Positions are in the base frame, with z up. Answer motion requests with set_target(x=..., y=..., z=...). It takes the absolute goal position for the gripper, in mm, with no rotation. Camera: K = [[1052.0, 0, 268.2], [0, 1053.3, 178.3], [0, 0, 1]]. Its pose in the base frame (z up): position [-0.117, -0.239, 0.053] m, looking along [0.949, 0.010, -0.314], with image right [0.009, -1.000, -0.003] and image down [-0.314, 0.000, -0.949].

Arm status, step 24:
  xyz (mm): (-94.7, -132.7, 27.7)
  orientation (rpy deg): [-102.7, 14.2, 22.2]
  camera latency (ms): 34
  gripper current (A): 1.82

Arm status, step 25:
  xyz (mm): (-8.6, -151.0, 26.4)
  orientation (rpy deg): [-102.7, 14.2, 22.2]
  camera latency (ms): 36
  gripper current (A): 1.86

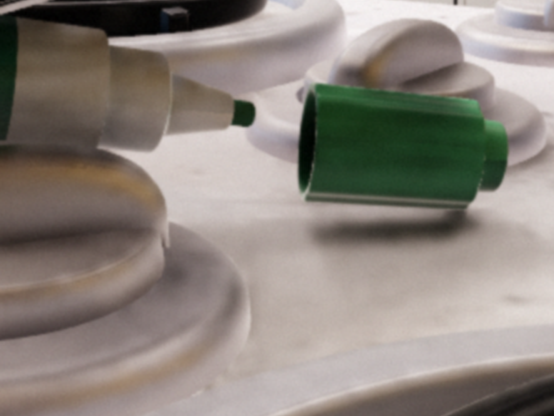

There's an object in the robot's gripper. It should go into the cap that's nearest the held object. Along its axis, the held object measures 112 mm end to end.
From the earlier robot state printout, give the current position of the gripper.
(-8.6, -151.0, 26.4)
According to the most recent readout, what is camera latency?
36 ms
